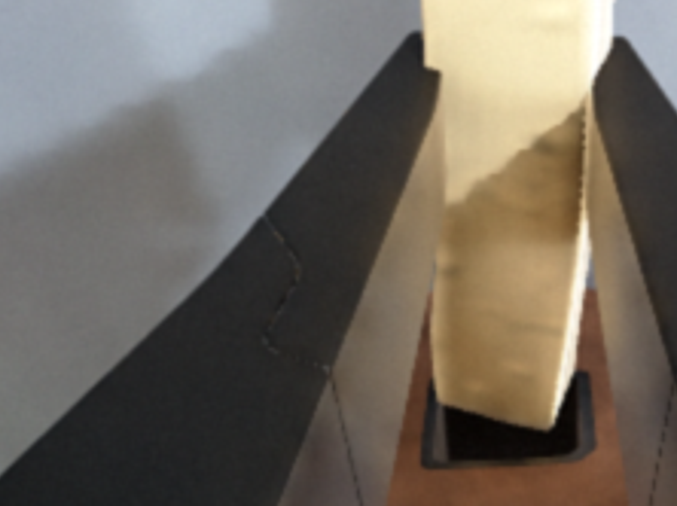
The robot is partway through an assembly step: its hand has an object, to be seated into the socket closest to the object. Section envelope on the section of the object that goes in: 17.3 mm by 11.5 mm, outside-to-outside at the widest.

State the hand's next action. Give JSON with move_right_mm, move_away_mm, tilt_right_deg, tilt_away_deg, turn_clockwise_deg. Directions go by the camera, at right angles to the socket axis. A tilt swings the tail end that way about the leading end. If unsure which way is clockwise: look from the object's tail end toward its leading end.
{"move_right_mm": 0.0, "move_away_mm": -0.8, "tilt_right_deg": -1, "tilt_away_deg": 9, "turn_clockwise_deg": -20}
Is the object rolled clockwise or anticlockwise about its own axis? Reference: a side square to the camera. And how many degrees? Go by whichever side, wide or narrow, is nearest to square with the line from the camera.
18.9° clockwise
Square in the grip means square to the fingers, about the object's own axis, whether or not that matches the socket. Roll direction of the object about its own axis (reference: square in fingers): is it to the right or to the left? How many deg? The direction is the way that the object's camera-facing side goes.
17.0° left
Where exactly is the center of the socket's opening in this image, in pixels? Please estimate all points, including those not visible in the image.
[508, 418]
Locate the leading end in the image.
[506, 387]
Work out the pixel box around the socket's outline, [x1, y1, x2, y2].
[433, 377, 583, 461]
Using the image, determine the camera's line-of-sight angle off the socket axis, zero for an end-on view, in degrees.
41.3
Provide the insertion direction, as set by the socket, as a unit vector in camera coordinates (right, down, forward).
[0.01, 0.81, 0.59]
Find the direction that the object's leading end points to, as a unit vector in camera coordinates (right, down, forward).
[-0.03, 0.71, 0.70]
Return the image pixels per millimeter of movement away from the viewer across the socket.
5.7
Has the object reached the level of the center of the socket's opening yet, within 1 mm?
no
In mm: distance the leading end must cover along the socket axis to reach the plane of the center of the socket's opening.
5.0 mm
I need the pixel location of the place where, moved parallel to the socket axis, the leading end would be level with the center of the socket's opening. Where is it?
[507, 413]
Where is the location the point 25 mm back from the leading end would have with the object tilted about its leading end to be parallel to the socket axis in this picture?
[499, 246]
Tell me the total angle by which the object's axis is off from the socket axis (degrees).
8.7
